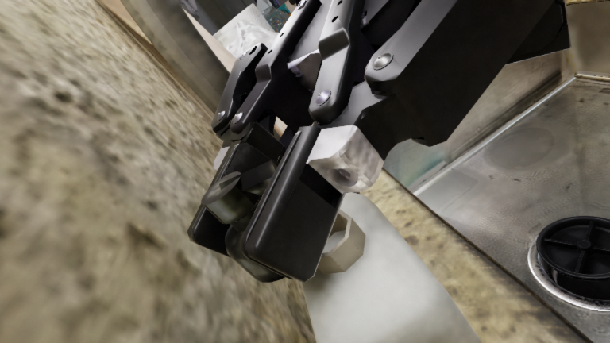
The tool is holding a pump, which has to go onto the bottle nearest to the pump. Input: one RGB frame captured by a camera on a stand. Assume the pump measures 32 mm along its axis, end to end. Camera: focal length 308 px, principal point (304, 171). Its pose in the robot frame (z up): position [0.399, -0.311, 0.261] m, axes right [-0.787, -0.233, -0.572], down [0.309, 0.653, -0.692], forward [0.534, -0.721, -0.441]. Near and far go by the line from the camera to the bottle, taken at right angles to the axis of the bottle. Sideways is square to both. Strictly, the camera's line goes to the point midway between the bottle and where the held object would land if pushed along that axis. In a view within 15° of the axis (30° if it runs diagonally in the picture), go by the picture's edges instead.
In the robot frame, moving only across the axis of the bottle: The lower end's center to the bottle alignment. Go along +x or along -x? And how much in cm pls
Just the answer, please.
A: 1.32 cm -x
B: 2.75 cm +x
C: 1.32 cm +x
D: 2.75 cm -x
A
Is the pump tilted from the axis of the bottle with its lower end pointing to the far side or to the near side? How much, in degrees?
0°
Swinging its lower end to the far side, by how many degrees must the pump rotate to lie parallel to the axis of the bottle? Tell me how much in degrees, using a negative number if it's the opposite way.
0
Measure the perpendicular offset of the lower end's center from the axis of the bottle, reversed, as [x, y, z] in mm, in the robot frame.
[-13.2, -6.5, 0.0]
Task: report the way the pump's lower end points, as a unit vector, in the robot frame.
[0.01, 0.02, -1.00]
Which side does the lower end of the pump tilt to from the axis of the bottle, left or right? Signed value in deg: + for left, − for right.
1
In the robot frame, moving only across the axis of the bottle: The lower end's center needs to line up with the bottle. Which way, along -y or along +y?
-y
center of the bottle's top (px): (325, 233)
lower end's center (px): (283, 251)
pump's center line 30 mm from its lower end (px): (221, 188)
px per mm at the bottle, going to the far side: 1.9
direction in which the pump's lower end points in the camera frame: [0.56, 0.71, 0.43]
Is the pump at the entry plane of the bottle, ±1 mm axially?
no
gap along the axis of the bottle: 0.30 cm
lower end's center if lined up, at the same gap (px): (320, 227)
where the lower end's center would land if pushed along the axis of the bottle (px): (288, 257)
